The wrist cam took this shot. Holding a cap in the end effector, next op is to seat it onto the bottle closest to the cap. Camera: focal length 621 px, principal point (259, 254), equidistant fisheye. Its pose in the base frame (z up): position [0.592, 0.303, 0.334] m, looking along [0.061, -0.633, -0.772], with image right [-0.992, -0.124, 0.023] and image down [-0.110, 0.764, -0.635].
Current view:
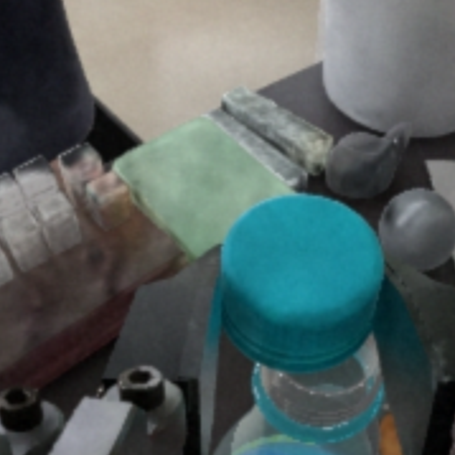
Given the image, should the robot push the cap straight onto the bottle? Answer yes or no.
No. Swing the cap's back end 3° away from the viewer, pivoting on its bottom. Move the cap 7.3 mm to the right and 5.9 mm toward the viewer. Then guide it straight on.
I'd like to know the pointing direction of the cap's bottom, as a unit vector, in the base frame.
[0.00, -0.06, -1.00]
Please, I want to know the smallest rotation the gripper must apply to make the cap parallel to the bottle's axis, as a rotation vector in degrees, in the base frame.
[3, 0, 0]
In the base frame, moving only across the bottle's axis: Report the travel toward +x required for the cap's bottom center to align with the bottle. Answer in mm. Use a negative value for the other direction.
-6.9
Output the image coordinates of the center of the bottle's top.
(326, 346)
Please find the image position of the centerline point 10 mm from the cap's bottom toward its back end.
(301, 274)
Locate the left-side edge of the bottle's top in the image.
(267, 336)
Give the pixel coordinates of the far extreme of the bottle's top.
(333, 298)
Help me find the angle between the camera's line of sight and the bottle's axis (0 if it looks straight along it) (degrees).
32
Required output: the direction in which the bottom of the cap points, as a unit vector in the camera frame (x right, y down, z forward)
[-0.02, 0.59, 0.81]
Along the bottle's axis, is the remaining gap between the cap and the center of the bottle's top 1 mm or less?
no
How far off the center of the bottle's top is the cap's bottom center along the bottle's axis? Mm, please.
5.2 mm
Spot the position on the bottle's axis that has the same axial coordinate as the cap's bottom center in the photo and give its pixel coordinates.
(329, 332)
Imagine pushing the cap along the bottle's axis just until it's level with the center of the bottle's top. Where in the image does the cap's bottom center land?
(295, 316)
